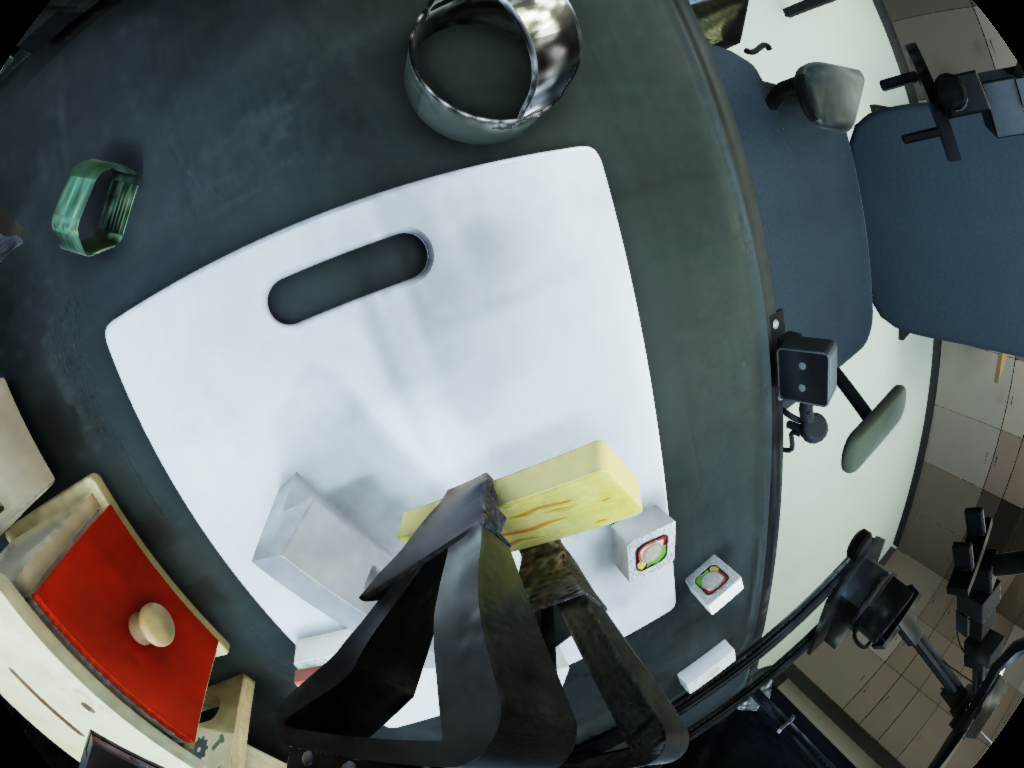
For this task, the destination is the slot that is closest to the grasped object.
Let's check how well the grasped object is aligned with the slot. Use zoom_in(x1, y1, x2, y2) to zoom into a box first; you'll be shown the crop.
zoom_in(230, 298, 700, 768)
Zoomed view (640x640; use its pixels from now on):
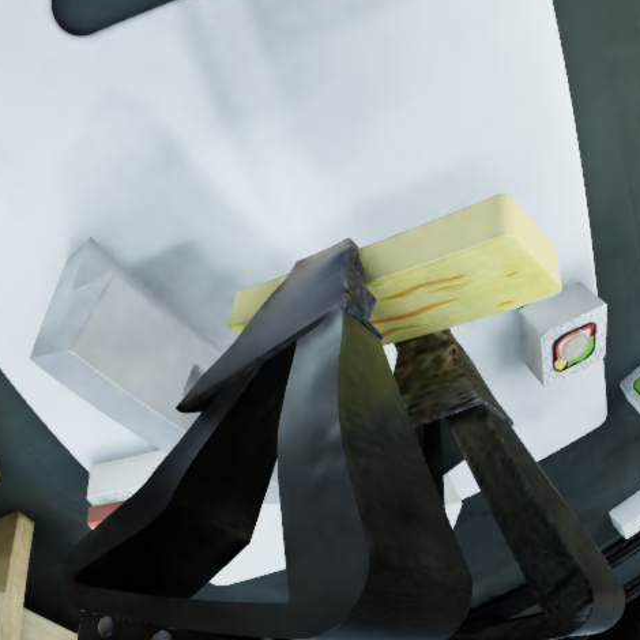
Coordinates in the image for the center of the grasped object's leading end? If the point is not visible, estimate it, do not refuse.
(264, 330)
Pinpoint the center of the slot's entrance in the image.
(221, 402)
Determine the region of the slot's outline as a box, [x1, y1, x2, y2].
[181, 363, 257, 438]
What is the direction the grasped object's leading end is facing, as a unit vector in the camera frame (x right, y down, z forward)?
[-0.81, 0.41, 0.43]
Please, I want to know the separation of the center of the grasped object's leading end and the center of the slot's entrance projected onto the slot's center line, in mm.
28 mm
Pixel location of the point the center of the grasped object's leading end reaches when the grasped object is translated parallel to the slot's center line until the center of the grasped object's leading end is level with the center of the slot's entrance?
(200, 345)
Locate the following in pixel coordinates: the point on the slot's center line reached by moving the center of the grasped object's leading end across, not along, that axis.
(287, 393)
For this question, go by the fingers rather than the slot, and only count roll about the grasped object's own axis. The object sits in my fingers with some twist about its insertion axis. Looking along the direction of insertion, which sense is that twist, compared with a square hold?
Counterclockwise
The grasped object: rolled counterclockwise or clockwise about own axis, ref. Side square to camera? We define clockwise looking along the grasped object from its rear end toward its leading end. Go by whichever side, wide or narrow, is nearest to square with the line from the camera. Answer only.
Clockwise
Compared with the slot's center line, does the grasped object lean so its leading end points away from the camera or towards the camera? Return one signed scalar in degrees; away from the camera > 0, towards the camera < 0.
-1
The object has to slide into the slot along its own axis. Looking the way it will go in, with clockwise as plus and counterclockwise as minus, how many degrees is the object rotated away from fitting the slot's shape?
-10°
